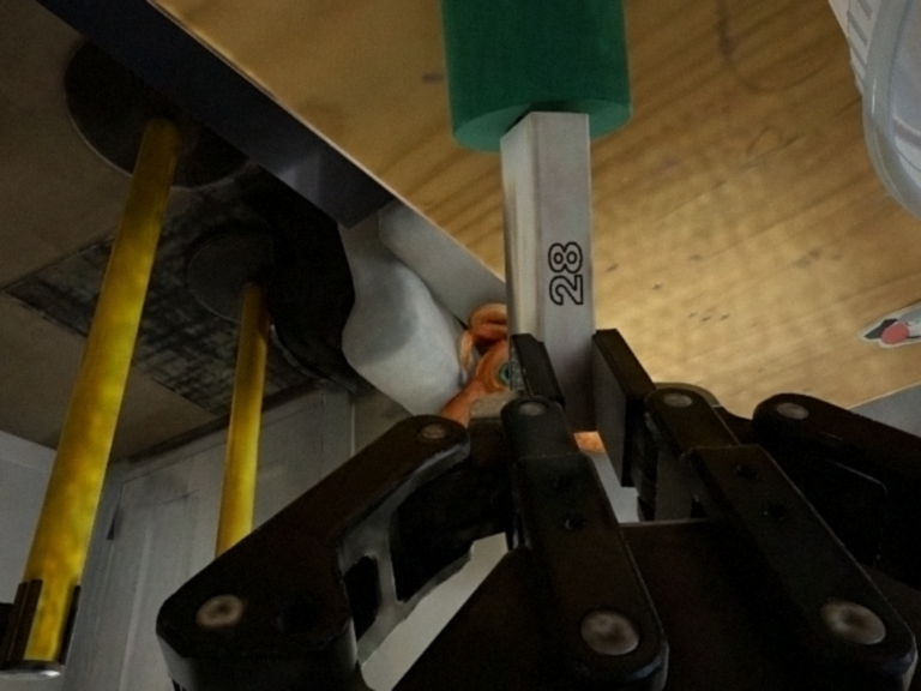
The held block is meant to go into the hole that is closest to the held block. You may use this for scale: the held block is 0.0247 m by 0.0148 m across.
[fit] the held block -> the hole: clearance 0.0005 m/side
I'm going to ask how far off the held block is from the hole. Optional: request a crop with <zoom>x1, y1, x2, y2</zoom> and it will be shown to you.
<zoom>410, 0, 820, 410</zoom>
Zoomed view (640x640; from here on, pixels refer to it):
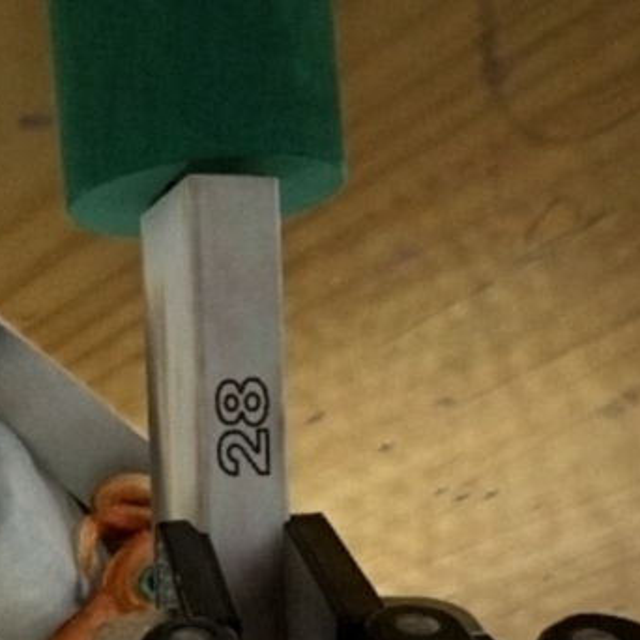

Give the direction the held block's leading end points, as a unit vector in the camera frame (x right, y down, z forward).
[-0.04, -1.00, -0.04]

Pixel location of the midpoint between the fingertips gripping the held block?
(237, 576)

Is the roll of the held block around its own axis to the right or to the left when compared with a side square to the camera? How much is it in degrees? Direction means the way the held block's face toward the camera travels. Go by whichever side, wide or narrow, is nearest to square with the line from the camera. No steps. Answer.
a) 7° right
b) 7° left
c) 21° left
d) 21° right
d

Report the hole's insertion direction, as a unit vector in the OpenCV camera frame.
[-0.09, -1.00, -0.03]

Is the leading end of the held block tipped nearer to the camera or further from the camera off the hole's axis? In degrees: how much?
1° nearer

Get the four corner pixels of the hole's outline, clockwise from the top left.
(168, 181), (267, 173), (235, 218), (149, 225)

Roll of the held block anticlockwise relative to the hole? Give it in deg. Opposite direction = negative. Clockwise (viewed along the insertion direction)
-11

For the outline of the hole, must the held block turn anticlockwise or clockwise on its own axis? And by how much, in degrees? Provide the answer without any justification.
11° anticlockwise

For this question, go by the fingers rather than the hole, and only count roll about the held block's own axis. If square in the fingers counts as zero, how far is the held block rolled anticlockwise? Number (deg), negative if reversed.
-12

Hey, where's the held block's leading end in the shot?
(205, 196)

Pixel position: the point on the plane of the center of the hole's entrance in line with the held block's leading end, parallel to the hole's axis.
(204, 184)

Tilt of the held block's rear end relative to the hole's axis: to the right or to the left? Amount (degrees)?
3° left

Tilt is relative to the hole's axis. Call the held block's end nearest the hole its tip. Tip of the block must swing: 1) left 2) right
1

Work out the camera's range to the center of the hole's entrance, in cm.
19.1 cm

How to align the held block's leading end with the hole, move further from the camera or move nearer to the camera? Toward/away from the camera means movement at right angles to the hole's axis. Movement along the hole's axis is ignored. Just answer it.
further

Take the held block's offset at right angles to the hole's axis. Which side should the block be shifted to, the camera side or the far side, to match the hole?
The far side, 10 mm.

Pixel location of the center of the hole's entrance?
(204, 201)

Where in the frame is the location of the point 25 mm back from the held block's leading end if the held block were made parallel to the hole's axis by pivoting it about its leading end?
(219, 353)

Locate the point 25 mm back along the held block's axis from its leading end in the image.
(211, 354)

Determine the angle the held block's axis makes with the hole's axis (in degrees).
3
